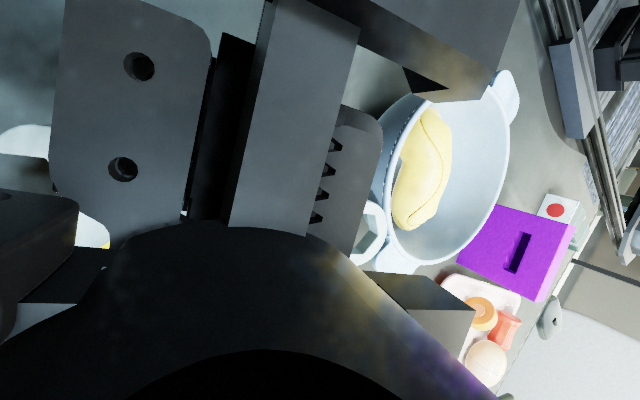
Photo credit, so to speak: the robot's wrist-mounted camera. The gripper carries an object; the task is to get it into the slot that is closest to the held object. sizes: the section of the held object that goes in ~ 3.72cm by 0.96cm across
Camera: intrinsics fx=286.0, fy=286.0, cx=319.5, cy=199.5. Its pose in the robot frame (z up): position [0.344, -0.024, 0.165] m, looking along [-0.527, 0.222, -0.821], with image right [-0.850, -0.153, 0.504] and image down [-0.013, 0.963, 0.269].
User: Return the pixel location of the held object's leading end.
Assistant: (380, 234)

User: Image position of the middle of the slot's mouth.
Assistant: (516, 252)

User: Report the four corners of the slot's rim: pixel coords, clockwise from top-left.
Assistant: (517, 229), (532, 234), (515, 274), (501, 268)

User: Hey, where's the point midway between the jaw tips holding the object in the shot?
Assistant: (210, 216)

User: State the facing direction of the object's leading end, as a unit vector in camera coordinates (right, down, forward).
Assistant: [0.86, 0.15, 0.49]

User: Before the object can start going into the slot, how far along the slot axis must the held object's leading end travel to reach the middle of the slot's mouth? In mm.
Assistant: 180.8 mm

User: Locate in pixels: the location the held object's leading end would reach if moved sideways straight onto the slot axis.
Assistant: (382, 234)

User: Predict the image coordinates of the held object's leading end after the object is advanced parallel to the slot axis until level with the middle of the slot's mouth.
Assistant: (514, 252)

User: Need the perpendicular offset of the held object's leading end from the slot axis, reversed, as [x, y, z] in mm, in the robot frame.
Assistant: [-0.1, -0.9, 1.3]

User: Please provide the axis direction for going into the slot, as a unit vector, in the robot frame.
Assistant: [-0.99, 0.15, 0.00]

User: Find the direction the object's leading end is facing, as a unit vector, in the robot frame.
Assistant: [-0.99, 0.12, 0.07]

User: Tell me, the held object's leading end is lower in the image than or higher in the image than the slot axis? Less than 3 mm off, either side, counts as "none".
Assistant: none

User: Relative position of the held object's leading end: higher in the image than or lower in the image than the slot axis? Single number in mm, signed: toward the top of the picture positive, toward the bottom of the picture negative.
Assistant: -0.5

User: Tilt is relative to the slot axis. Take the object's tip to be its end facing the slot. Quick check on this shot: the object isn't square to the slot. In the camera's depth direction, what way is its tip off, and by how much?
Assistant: Toward the camera, 4.2°

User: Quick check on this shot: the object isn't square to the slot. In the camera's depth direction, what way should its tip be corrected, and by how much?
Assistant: Away from the camera, 4.2°

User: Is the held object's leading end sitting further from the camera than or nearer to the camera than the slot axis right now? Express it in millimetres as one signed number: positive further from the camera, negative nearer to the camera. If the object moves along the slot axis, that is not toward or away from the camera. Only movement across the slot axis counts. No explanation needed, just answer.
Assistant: 1.5

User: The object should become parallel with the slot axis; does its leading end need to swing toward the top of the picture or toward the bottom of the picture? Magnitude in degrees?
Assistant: Down, 0.8°
